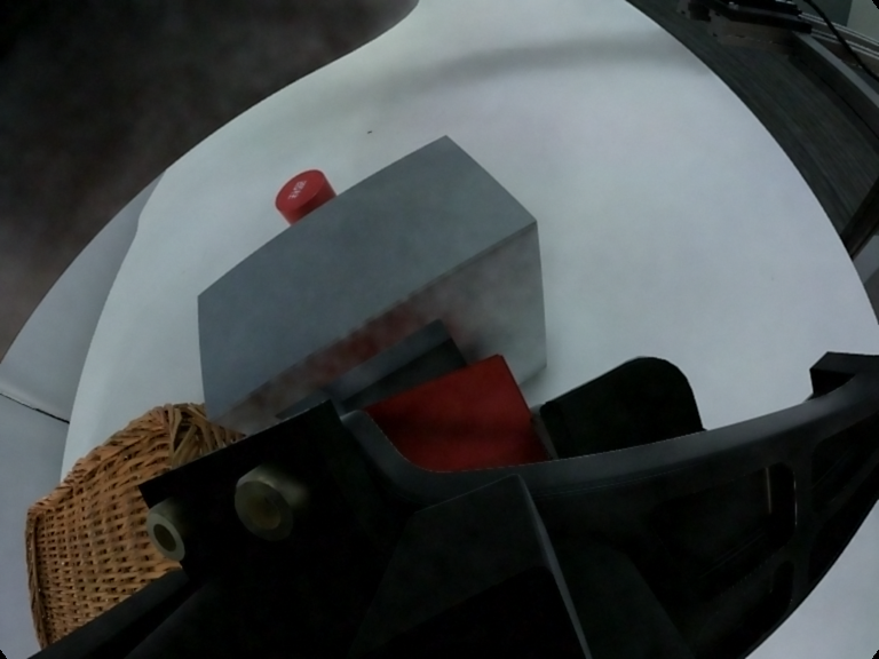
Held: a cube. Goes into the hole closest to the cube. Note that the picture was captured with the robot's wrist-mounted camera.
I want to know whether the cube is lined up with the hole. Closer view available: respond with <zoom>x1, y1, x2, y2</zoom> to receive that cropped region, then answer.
<zoom>190, 120, 640, 570</zoom>
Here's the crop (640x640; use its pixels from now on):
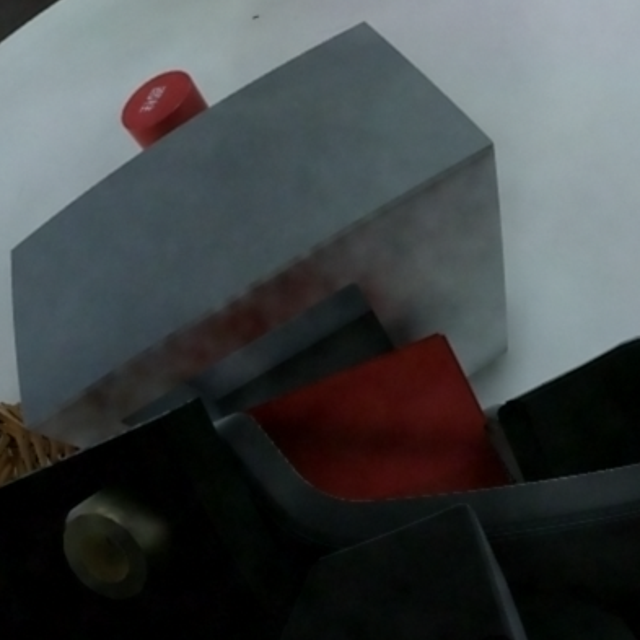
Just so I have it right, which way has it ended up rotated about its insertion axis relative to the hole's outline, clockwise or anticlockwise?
Clockwise
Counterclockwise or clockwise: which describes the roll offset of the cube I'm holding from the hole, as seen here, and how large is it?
Clockwise, 7.4°.
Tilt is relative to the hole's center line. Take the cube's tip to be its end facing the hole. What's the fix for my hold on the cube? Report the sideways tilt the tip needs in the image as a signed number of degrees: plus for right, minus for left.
-5.3°
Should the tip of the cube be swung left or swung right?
It should be swung left.
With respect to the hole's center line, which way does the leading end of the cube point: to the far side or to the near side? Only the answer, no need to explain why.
Near side
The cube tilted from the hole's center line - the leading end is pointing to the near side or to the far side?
Near side
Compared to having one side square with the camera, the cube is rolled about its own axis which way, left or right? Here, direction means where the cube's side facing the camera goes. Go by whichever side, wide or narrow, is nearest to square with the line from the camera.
Left
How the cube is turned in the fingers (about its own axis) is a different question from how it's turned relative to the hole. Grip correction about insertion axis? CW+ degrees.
-7.1°
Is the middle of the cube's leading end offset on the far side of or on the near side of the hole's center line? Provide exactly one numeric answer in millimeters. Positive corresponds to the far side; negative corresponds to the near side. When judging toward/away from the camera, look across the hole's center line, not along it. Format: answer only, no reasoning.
14
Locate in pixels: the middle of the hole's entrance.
[284, 396]
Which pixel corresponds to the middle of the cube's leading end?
[345, 412]
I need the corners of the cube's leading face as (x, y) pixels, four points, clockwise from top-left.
[207, 422], [442, 328], [442, 402], [277, 468]
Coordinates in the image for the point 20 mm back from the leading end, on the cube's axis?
[376, 491]
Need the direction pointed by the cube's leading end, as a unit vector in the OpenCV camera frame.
[-0.35, -0.80, 0.49]
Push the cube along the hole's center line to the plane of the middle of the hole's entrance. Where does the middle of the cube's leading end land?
[337, 398]
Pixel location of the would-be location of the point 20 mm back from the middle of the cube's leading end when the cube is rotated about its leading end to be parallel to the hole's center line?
[383, 487]
